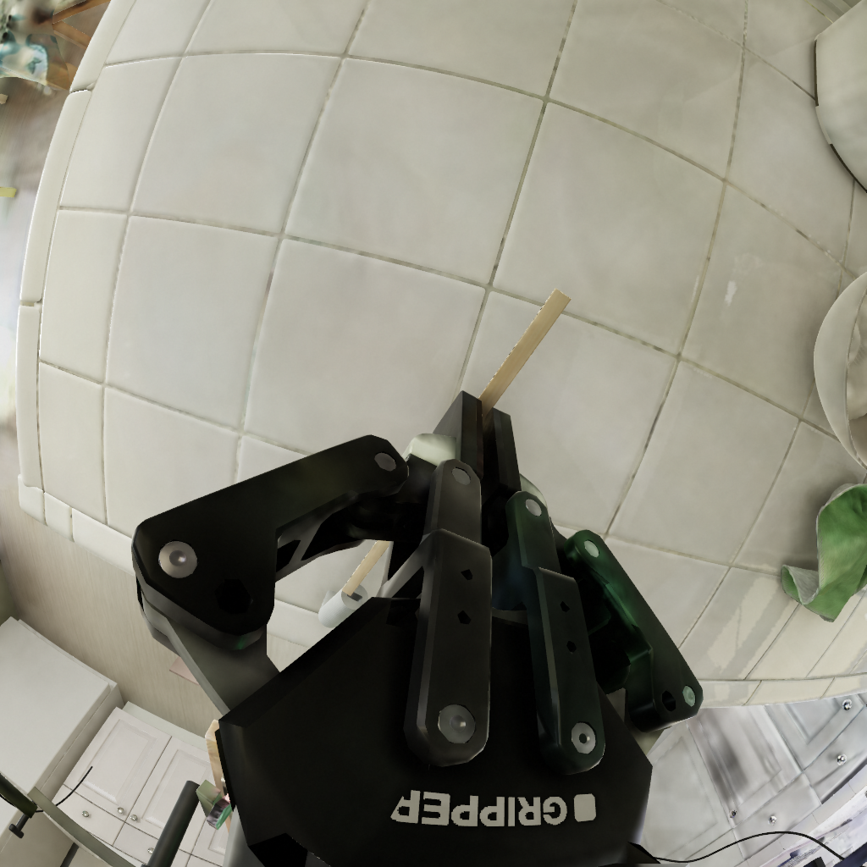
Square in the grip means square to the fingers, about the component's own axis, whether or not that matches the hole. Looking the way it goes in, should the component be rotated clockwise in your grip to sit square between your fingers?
No
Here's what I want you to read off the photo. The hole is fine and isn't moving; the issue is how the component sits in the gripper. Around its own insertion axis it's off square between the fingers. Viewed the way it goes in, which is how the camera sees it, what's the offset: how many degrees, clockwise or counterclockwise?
16.2 degrees clockwise
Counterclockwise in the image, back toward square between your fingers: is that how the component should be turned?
Yes
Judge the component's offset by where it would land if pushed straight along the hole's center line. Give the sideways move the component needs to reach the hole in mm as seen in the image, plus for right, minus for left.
+5.7 mm
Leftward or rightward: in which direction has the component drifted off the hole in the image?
Leftward
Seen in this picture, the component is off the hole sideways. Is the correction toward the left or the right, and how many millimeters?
Toward the right, 5.7 mm
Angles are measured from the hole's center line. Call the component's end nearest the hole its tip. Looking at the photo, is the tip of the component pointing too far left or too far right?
It's pointing too far left.
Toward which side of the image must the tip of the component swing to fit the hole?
Right
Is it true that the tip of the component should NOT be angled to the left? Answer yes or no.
yes
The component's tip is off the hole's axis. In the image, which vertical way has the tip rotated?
Down
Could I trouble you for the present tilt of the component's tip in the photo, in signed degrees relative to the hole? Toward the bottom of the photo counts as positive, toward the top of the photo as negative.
+12.2°
